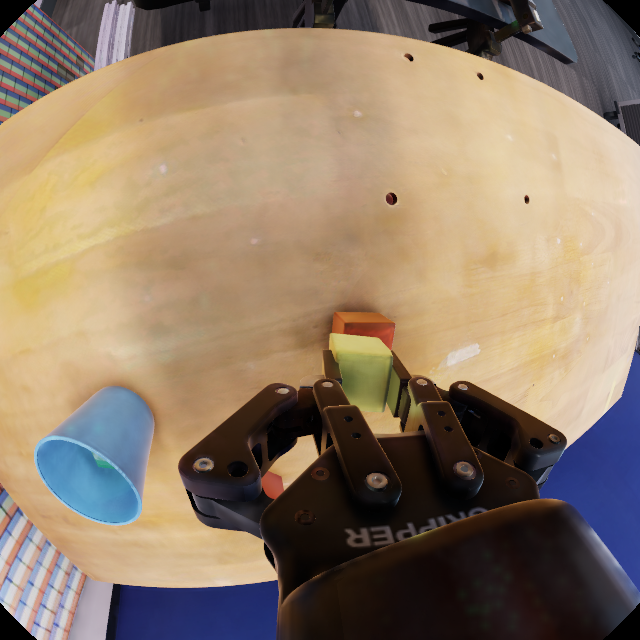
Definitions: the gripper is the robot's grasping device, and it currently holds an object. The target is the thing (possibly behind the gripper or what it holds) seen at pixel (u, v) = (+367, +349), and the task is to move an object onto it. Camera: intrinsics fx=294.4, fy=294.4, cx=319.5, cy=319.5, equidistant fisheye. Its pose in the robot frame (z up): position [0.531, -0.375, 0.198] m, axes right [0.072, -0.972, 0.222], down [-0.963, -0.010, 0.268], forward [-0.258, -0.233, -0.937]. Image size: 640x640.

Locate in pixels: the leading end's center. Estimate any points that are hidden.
[352, 360]
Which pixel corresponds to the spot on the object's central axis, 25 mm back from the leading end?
[355, 380]
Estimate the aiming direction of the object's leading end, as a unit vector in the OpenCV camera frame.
[0.04, -0.29, 0.96]
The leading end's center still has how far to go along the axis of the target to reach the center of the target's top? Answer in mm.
16.3 mm
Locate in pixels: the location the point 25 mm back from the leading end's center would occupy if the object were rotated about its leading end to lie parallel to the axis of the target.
[367, 379]
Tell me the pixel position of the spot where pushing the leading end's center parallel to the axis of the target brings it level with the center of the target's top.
[344, 350]
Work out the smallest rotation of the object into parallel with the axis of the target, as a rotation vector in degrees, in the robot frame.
[15, 2, 0]
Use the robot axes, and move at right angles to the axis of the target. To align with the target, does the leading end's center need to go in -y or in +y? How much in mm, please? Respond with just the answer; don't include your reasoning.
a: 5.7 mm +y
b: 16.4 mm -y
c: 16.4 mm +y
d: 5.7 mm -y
b
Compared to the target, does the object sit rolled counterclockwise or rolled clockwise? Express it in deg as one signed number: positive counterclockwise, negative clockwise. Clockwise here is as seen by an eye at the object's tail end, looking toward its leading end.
1.6
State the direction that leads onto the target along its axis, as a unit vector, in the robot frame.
[0.00, 0.00, -1.00]
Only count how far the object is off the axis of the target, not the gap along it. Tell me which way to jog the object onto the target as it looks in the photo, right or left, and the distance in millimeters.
Right, 16.4 millimeters
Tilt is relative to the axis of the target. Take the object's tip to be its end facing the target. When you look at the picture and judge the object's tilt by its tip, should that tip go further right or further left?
The tip should go further left.
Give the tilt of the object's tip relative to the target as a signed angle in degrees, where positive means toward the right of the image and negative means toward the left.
+15.3°
